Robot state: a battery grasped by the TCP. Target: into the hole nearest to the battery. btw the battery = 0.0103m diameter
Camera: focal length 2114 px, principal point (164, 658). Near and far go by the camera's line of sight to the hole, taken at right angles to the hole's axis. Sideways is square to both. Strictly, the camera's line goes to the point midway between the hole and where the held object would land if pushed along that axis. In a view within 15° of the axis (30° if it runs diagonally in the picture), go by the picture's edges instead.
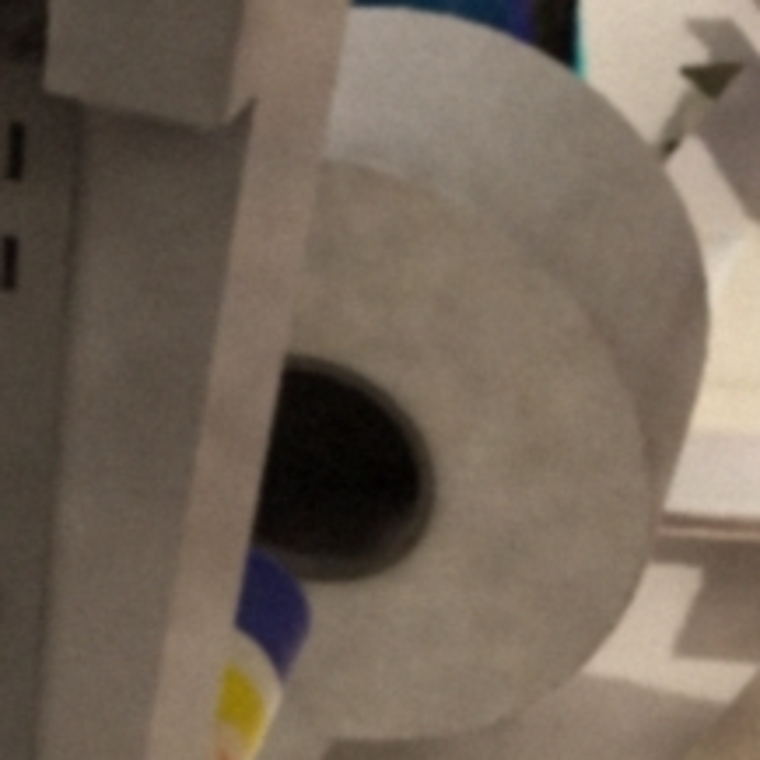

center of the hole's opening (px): (304, 472)
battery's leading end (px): (247, 582)
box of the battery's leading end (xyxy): [181, 527, 314, 635]
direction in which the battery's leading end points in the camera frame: [0.35, -0.66, 0.67]
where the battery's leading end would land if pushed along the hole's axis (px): (295, 493)
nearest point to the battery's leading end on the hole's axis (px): (256, 561)
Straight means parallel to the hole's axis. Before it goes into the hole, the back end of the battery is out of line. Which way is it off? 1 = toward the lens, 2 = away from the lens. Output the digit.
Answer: 2
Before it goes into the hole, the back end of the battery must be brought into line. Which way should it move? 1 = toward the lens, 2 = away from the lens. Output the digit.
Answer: 1
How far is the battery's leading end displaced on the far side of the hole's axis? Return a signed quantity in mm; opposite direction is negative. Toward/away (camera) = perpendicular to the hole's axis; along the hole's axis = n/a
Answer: 2
